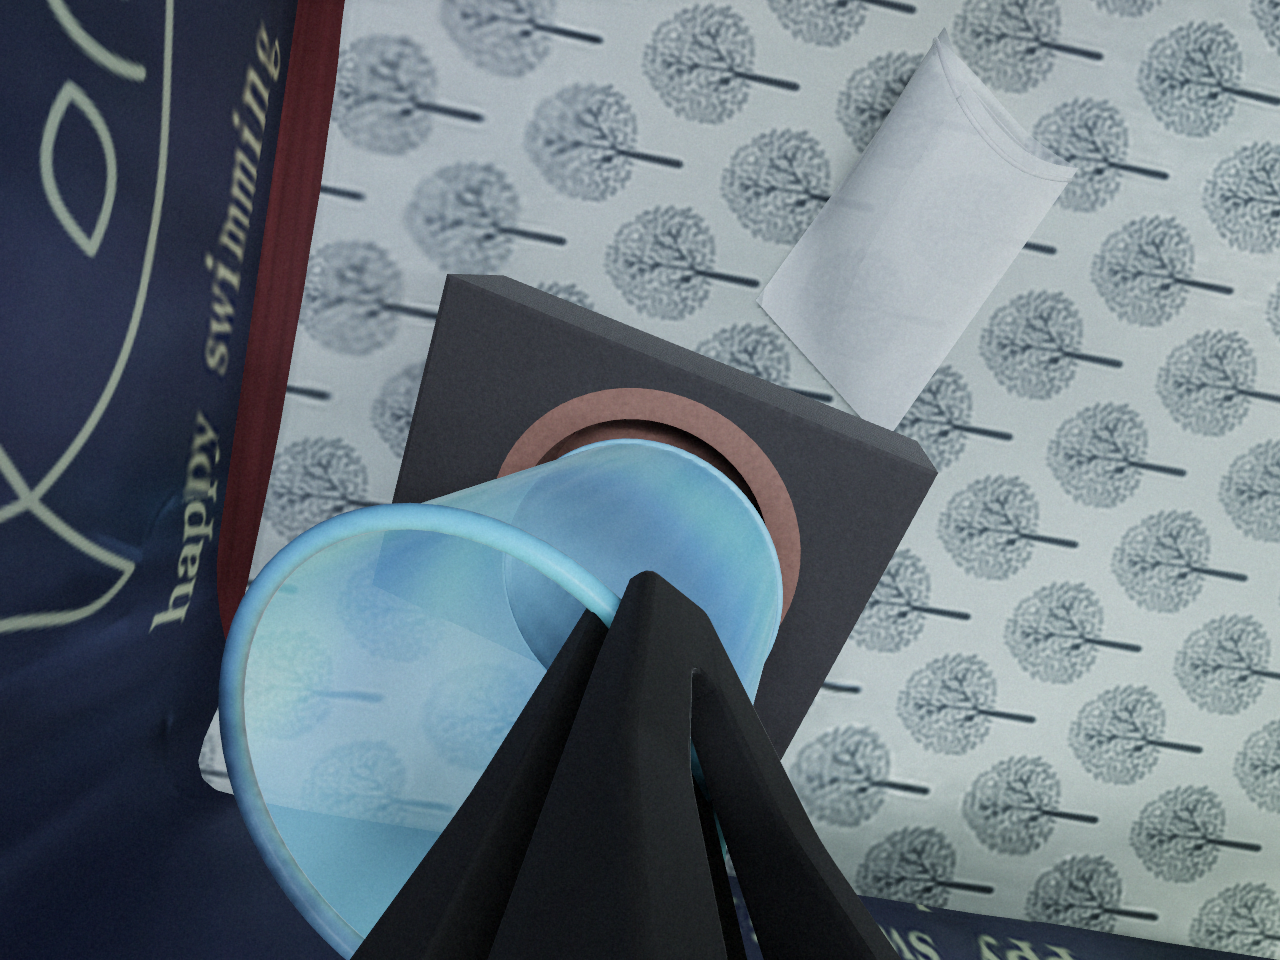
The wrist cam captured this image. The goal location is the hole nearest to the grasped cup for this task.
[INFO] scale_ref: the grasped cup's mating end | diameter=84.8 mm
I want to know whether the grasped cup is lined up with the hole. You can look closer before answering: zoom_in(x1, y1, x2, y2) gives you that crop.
zoom_in(100, 170, 890, 960)
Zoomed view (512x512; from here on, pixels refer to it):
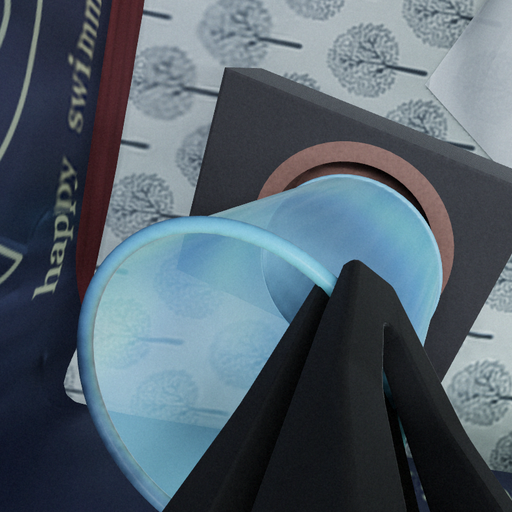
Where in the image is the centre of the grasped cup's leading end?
(346, 267)
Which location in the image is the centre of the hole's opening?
(347, 244)
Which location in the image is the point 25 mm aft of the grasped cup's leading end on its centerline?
(326, 288)
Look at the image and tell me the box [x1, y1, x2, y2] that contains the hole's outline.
[268, 161, 433, 319]
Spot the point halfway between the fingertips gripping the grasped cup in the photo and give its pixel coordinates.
(356, 280)
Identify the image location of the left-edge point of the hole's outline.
(269, 237)
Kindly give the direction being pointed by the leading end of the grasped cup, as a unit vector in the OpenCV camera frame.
[0.31, -0.19, 0.93]
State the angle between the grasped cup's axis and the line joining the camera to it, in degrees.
27°
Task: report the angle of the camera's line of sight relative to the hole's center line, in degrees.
26°
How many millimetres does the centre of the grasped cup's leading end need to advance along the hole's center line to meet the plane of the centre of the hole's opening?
29.7 mm
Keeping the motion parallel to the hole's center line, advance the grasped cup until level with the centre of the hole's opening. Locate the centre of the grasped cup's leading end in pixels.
(360, 243)
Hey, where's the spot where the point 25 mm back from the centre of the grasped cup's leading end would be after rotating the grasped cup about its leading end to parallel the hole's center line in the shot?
(331, 293)
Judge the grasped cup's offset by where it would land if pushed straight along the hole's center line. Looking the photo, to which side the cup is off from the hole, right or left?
Right
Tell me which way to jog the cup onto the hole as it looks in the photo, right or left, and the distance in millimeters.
Left, 7.0 millimeters
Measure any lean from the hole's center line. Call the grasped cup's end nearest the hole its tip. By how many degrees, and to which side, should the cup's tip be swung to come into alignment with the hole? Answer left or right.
4 degrees, left
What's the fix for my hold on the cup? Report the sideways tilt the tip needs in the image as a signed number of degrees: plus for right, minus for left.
-4°
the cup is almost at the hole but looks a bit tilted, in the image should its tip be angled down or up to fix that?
its tip should be angled up.
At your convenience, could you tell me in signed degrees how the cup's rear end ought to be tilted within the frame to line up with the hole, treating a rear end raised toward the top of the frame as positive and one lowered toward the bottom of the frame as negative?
-5°
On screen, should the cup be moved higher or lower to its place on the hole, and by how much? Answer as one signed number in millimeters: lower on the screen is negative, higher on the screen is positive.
-1.2 mm
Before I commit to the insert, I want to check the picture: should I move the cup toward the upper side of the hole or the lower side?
Move it toward the lower side in the picture.
